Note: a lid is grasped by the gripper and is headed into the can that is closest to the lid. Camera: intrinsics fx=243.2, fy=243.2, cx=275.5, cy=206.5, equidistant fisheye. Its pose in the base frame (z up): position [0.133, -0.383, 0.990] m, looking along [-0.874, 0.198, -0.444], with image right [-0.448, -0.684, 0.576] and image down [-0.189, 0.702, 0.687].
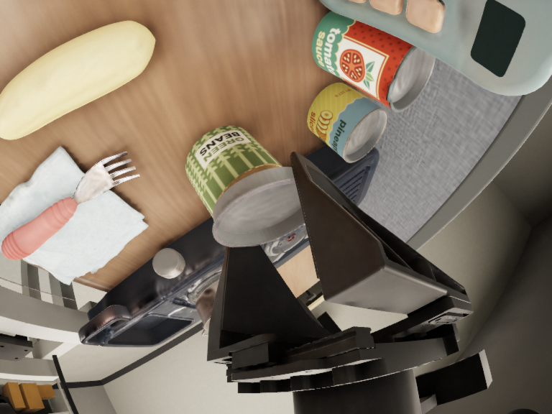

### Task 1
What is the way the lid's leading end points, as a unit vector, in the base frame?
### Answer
[-0.09, -0.23, -0.97]
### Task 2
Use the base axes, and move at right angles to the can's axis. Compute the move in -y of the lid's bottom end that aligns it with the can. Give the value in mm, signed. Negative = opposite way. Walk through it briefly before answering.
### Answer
Move right ≈ -3.9 mm, along [-0.27, -0.96, 0.00]
Move away from the camera ≈ 31.7 mm, along [-0.96, 0.27, 0.00]
y: -3.9 × -0.96 + 31.7 × 0.27 = 12.3 mm
Answer: -12.3
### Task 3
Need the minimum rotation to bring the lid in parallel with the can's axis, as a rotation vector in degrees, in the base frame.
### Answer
[13, -5, 0]
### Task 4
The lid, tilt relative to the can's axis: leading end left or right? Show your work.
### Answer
Leading end at (264, 203)
10 mm back along its center line: (270, 217)
If it were straight, that would be at (274, 215)
The difference has a component of 4.5 px left
At about 1.87 px/mm, that's 4.5 / 1.87 = 2.4 mm
Its rear end leans asin(2.4 / 10) = 14° that way, so its leading end points right
Answer: right
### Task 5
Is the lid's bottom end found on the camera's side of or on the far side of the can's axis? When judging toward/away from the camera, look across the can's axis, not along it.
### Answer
camera's side
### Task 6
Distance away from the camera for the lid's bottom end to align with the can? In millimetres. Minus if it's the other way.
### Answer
31.7
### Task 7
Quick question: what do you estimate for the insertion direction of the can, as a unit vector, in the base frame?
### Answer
[0.00, 0.00, -1.00]
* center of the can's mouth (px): (252, 198)
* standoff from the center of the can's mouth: 26.1 mm
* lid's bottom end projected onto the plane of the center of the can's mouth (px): (240, 173)
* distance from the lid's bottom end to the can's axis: 31.9 mm
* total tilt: 14°
